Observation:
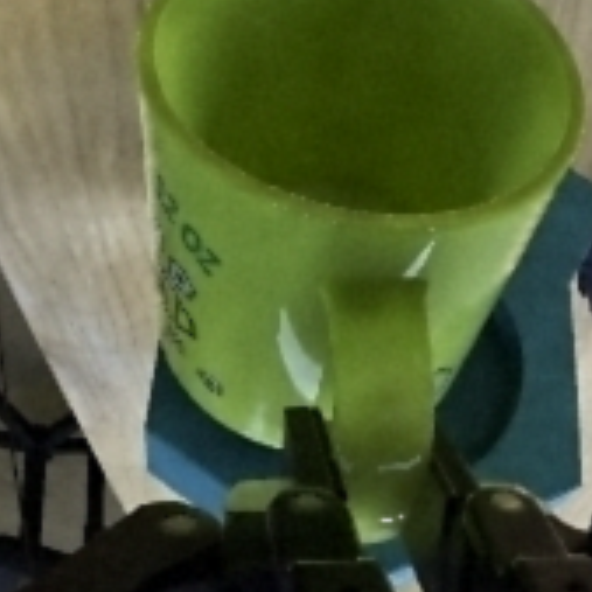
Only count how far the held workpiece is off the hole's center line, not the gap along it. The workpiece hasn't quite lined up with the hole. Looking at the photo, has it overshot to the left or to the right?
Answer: It has overshot to the left.
